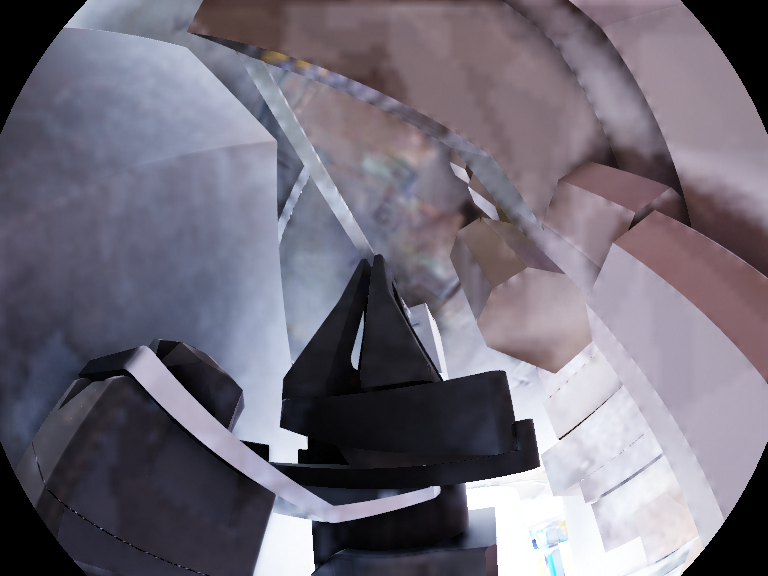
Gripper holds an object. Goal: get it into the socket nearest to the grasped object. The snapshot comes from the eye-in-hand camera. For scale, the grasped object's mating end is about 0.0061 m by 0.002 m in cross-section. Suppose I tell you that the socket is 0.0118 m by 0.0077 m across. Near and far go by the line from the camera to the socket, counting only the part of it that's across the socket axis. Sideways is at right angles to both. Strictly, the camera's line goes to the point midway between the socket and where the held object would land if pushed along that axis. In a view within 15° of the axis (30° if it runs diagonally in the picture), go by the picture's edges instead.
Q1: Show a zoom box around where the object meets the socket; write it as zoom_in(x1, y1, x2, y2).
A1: zoom_in(350, 260, 450, 360)
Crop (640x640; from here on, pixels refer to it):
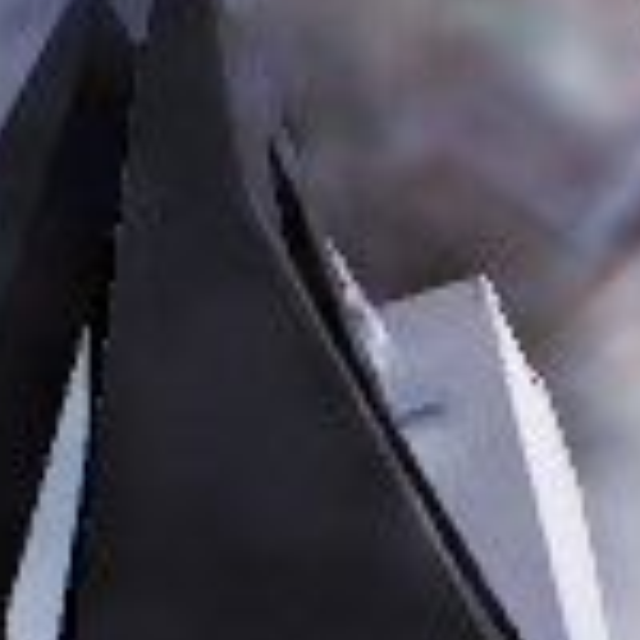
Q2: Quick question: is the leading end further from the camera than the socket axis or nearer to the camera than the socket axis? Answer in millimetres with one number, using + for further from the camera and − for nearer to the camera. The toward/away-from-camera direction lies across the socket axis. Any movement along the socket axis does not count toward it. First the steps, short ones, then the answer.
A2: Leading end at [366, 363], socket at [389, 398]
Gap along the axis ≈ 0.3 mm
Pushed straight in, it lands at [367, 364]
Its miss has a component of 40.0 px further from the camera
Scale that way ≈ 8.38 px/mm
Offset = 40.0 / 8.38 = 4.8 mm
=> 4.8
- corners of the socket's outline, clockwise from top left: [328, 382], [437, 349], [452, 414], [340, 447]
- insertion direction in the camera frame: [0.34, 0.53, 0.78]
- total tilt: 3°
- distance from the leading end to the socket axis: 4.8 mm
